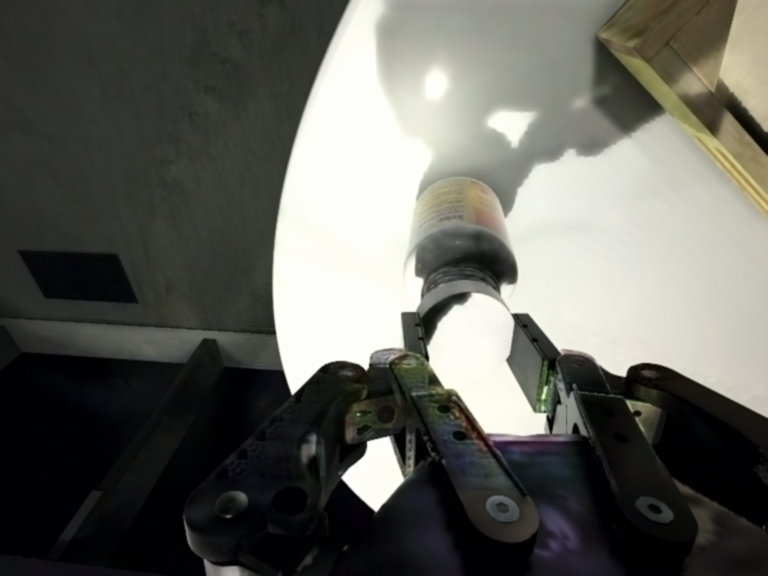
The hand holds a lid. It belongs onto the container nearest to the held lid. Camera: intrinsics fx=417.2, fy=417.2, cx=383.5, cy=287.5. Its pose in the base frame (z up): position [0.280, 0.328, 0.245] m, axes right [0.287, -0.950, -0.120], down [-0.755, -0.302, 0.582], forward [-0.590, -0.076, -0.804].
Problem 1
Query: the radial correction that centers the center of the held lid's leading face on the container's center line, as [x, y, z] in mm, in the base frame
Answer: [-4.3, -2.2, 0.0]
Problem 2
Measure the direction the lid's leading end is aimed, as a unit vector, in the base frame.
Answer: [-0.25, 0.05, -0.97]
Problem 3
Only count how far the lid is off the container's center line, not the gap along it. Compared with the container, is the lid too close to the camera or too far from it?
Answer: Too close
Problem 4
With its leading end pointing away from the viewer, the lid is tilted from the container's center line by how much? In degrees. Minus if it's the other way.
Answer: 12.1
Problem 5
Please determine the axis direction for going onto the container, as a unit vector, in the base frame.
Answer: [0.00, 0.00, -1.00]
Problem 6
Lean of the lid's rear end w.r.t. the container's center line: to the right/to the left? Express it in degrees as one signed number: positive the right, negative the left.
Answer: 8.8
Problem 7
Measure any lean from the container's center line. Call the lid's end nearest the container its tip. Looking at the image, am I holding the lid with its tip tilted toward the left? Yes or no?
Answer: Yes
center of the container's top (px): (460, 312)
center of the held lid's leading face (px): (460, 324)
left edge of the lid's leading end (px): (412, 329)
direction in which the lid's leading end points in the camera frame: [-0.01, -0.39, 0.92]
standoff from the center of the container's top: 0.0142 m
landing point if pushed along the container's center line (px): (459, 303)
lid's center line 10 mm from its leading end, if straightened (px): (461, 341)
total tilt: 14.9°
